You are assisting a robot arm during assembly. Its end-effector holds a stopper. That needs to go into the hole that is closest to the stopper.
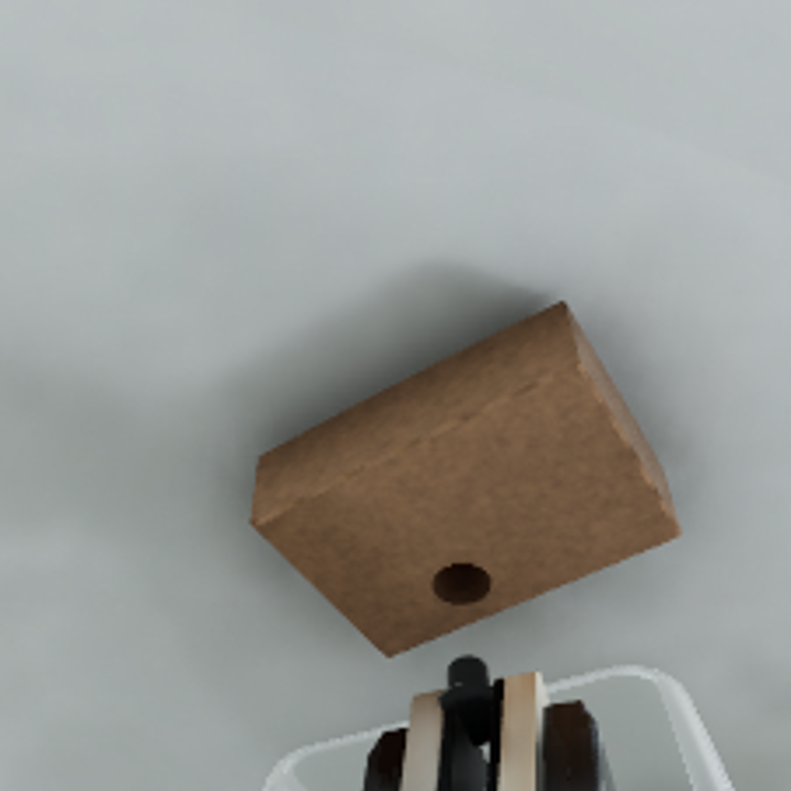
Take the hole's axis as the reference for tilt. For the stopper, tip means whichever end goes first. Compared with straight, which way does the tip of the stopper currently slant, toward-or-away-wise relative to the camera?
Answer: Away from the camera
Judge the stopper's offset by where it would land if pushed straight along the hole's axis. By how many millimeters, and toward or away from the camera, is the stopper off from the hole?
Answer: 4.9 mm away from the camera.
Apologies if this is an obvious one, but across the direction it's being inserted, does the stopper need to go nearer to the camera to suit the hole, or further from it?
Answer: nearer
